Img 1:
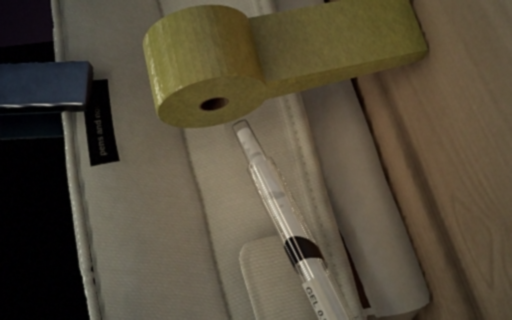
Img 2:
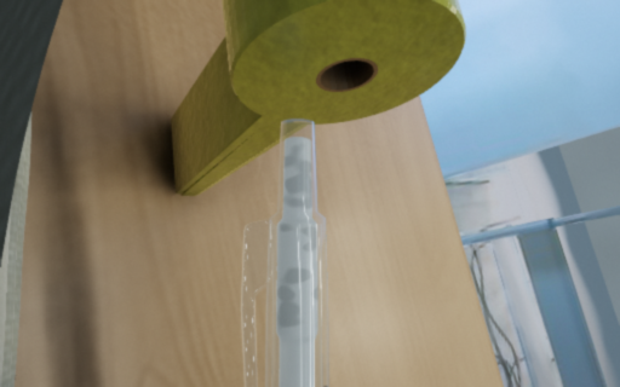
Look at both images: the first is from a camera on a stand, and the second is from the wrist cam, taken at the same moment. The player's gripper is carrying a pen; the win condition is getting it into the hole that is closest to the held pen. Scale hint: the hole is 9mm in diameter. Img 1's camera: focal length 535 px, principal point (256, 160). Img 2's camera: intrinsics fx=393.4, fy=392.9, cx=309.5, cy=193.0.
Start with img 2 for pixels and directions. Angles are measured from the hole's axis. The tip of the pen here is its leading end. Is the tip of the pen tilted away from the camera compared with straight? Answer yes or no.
no
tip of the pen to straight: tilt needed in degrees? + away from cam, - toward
+8°
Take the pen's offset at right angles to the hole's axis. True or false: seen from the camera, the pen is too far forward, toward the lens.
False
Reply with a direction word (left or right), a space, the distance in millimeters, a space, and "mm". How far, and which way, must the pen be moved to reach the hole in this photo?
right 9 mm
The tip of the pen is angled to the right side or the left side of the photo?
It is angled to the right side.
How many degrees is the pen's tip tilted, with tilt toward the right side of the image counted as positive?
9°
